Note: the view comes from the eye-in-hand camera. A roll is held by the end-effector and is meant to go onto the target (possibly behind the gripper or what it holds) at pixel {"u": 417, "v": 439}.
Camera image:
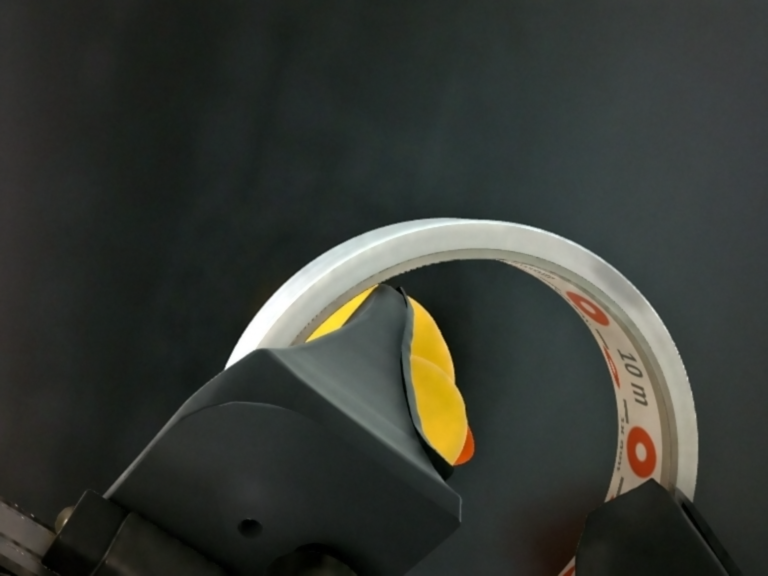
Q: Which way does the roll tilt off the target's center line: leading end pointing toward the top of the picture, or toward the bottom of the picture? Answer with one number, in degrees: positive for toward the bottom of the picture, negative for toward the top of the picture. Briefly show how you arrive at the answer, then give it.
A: Leading end at (441, 449)
10 mm back along its center line: (458, 466)
If it were straight, that would be at (455, 469)
The difference has a component of 2.0 px toward the top of the picture
At about 5.25 px/mm, that's 2.0 / 5.25 = 0.4 mm
Its rear end leans asin(0.4 / 10) = 2° that way, so its leading end points toward the bottom of the picture
=> +2
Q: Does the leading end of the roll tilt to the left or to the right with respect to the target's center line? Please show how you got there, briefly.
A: Leading end at (441, 449)
10 mm back along its center line: (458, 466)
If it were straight, that would be at (455, 469)
The difference has a component of 3.0 px to the right
At about 5.34 px/mm, that's 3.0 / 5.34 = 0.6 mm
Its rear end leans asin(0.6 / 10) = 3° that way, so its leading end points to the left
=> left
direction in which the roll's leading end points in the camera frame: [-0.23, -0.11, 0.97]
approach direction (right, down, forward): [-0.18, -0.15, 0.97]
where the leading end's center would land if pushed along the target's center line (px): (433, 438)
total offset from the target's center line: 3.5 mm
